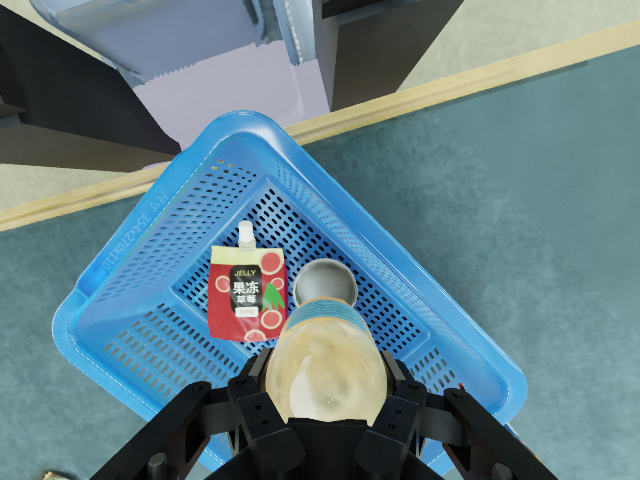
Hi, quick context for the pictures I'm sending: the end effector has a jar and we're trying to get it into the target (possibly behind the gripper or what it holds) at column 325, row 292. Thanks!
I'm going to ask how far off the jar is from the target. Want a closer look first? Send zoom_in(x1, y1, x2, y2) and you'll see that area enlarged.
zoom_in(190, 190, 480, 480)
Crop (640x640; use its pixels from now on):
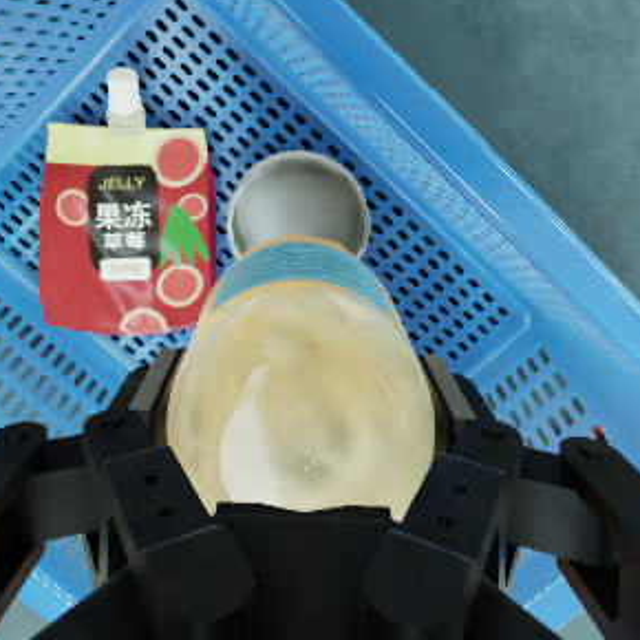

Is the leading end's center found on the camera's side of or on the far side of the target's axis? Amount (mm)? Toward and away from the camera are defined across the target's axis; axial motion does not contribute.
Far side, 4 mm

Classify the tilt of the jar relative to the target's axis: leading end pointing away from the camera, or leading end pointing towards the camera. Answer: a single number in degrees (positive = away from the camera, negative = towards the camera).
8

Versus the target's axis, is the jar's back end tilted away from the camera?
No
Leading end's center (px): (298, 321)
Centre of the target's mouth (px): (298, 226)
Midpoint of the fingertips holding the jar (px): (299, 384)
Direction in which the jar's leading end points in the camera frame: [0.01, -0.06, 1.00]

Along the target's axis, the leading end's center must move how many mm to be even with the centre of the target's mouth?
Unclear from this far: about 58 to 88 mm. A closer look would settle it.
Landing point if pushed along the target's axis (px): (298, 233)
